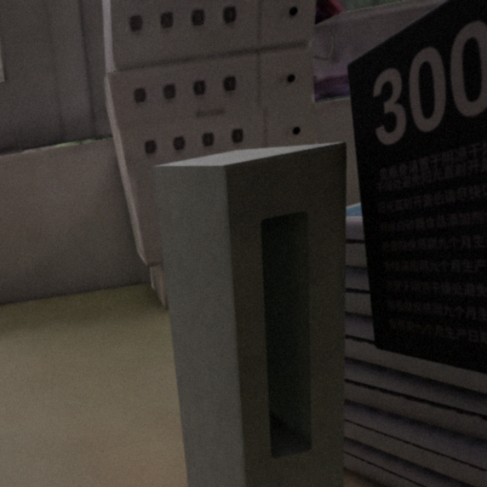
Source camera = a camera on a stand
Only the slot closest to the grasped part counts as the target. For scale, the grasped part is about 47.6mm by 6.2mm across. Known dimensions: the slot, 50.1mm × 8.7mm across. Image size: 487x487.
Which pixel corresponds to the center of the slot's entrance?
(288, 344)
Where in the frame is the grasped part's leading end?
(377, 208)
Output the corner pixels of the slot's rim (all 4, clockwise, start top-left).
(260, 219), (307, 210), (311, 450), (271, 458)
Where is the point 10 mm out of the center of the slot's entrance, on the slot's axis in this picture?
(318, 363)
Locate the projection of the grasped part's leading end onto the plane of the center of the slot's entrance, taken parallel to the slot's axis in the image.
(354, 205)
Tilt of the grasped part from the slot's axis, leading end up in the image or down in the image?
down
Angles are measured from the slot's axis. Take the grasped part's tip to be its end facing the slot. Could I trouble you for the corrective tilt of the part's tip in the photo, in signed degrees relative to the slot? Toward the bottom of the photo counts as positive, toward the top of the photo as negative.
-10°
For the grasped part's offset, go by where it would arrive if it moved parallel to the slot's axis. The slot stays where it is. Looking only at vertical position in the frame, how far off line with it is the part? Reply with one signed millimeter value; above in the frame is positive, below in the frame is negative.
+27.4 mm
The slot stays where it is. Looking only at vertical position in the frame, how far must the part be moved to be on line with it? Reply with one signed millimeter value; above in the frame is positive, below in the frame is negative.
-27.4 mm
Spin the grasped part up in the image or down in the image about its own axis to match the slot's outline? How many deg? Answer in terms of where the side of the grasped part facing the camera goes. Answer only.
down, 1°
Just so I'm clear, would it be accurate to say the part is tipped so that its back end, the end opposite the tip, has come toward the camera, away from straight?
Yes
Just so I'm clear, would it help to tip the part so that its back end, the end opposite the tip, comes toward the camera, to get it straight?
No
